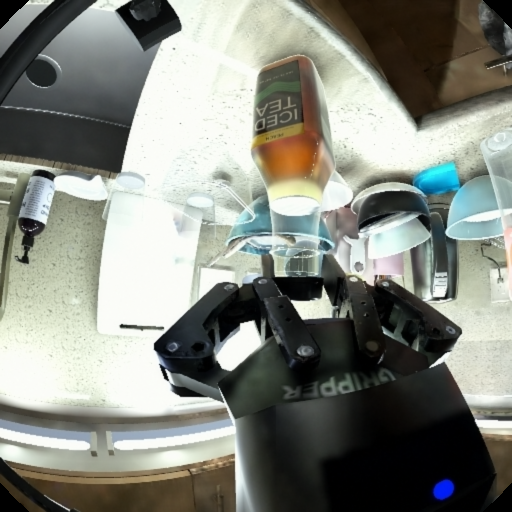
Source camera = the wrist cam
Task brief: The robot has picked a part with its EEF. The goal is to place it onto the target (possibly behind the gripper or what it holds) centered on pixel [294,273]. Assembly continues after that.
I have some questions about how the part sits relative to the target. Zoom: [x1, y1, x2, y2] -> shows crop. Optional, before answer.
[250, 250, 350, 350]
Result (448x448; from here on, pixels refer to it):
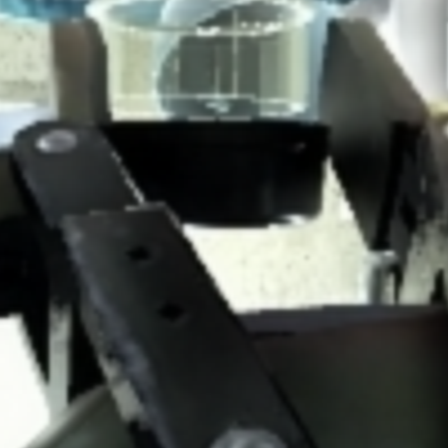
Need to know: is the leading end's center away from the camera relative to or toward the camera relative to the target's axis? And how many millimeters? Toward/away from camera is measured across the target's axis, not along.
Unclear from this view: probably between 18.0 mm toward and 11.0 mm away. A closer look or another angle would help.
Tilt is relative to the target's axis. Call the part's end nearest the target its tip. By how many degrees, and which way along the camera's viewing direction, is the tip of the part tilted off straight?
3° toward the camera
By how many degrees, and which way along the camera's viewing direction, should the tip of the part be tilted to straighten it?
3° away from the camera
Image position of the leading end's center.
(208, 123)
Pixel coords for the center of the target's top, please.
(198, 107)
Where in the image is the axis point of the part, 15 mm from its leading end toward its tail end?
(206, 216)
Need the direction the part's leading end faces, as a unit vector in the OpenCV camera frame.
[0.03, -0.99, 0.12]
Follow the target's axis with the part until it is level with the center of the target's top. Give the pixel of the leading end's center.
(208, 107)
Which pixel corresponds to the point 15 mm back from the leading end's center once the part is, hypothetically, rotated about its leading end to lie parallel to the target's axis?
(205, 216)
